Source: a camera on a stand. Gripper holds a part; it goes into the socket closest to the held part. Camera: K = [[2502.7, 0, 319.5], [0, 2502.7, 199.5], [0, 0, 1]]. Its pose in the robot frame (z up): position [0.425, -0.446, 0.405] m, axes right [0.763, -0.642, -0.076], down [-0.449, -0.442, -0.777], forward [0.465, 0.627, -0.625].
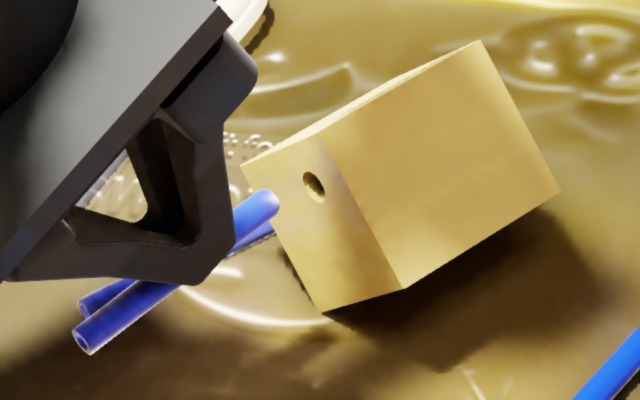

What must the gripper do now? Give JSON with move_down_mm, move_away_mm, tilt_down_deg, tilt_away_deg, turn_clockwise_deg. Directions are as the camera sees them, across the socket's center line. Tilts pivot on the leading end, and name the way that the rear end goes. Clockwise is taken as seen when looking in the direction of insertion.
{"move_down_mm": 2.6, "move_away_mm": 1.3, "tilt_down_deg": -6, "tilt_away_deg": -7, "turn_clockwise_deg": 0}

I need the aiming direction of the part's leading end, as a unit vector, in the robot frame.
[0.99, 0.00, 0.16]

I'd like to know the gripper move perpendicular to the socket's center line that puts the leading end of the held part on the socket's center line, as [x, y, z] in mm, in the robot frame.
[0.0, -0.9, -2.8]

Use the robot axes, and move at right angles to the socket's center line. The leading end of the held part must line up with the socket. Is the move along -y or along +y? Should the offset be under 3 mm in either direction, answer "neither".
neither

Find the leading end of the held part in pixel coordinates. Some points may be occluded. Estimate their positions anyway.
(273, 197)

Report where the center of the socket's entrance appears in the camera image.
(314, 187)

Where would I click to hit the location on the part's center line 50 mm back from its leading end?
(105, 325)

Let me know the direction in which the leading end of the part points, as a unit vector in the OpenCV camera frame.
[0.74, -0.57, 0.36]

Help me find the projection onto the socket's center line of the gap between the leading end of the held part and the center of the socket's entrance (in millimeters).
11.1 mm

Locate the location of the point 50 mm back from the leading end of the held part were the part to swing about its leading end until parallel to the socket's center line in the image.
(98, 299)

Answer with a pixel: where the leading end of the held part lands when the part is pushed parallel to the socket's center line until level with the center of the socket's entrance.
(310, 176)

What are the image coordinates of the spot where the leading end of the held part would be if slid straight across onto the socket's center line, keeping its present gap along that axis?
(277, 208)

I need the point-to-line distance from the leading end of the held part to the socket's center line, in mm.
2.9 mm
